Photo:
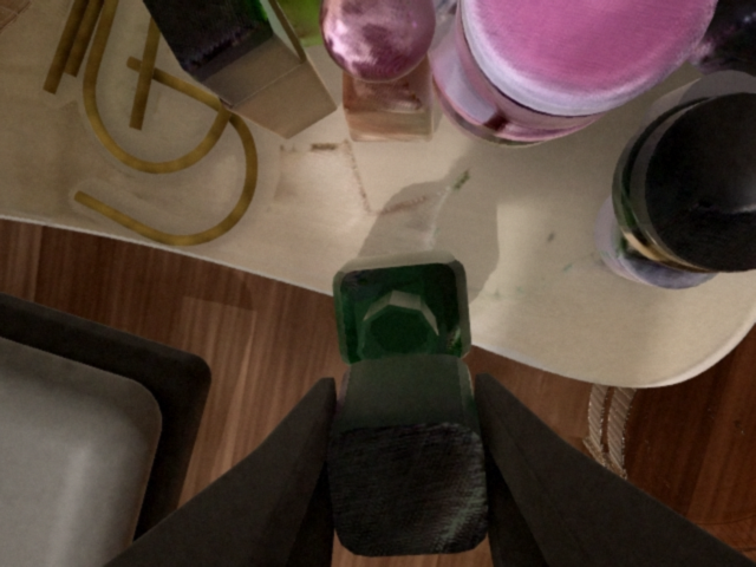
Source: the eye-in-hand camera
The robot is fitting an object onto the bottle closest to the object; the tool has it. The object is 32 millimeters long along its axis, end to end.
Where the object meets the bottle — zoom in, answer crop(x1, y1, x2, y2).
crop(180, 200, 500, 520)
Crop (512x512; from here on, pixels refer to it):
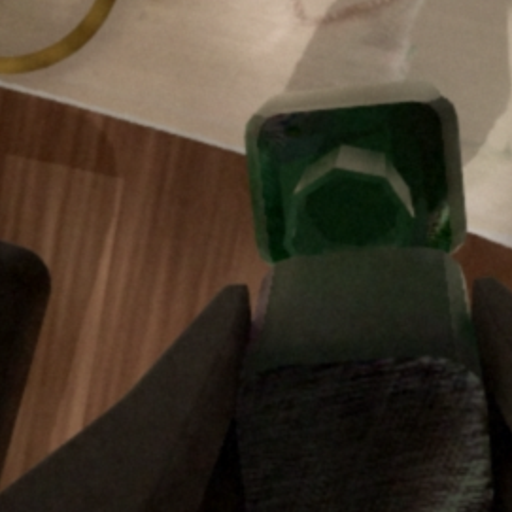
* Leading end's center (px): (367, 343)
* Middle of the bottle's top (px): (348, 232)
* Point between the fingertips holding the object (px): (361, 317)
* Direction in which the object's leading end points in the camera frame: [0.06, -0.20, 0.98]
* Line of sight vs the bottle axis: 14 deg

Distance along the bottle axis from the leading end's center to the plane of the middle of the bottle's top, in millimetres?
Can't tell exactly from nearly end-on: roughly 16 to 33 mm. A side view would settle it.
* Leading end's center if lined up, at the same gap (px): (341, 278)
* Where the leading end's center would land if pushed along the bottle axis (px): (369, 286)

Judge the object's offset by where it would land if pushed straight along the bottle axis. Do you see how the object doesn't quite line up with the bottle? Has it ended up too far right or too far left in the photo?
It's ended up too far right.

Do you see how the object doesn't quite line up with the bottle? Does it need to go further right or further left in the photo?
It needs to go further left.

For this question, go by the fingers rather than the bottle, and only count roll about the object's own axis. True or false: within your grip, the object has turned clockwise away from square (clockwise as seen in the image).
False

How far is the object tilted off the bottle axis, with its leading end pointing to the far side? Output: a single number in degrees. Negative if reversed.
-4

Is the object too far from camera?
Yes

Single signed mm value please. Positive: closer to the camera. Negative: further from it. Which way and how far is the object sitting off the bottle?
-10
